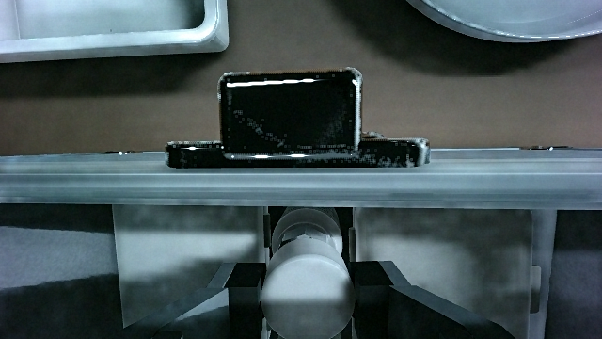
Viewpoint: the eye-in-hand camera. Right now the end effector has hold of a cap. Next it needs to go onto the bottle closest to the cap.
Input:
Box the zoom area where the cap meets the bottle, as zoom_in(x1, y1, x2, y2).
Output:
zoom_in(230, 189, 380, 339)
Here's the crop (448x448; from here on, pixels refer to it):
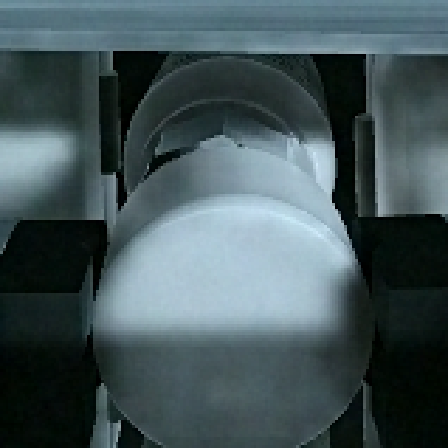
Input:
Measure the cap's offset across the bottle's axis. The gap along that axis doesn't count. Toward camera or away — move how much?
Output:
1.7 mm toward the camera.
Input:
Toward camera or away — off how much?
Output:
1.7 mm away from the camera.
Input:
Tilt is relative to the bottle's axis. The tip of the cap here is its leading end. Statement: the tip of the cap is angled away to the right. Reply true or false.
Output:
false
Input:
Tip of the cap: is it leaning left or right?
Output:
Left.
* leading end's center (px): (228, 261)
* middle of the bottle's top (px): (217, 226)
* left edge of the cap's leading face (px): (108, 246)
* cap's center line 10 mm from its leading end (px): (232, 312)
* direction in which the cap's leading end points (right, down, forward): [-0.01, -0.11, 0.99]
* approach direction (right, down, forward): [0.09, -0.10, 0.99]
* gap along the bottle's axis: 4.7 mm
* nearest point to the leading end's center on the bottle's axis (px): (214, 245)
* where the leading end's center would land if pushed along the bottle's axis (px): (231, 242)
